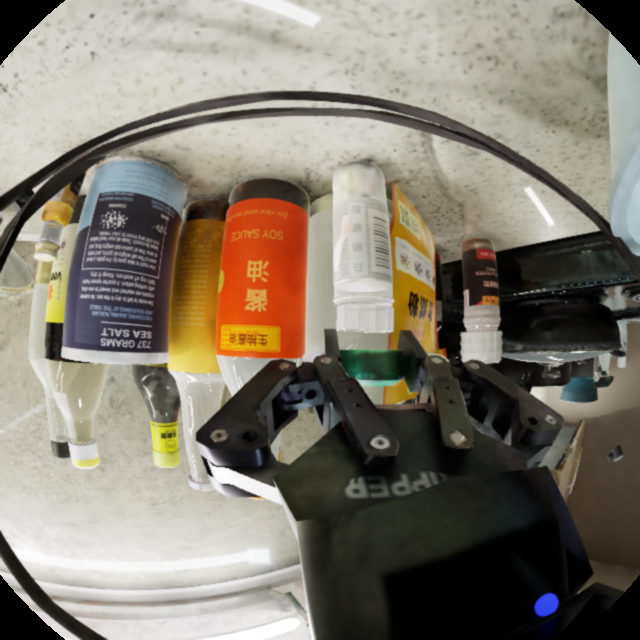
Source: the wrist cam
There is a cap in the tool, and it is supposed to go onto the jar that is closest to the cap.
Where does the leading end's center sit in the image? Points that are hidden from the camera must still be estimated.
(368, 350)

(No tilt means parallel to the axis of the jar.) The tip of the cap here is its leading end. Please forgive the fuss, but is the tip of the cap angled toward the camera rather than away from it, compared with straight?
No

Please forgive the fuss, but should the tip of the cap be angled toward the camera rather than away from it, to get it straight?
Yes

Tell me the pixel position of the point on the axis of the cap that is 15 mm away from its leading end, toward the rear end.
(367, 376)

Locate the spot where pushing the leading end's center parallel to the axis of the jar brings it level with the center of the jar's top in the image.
(368, 330)

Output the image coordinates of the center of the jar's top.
(364, 331)
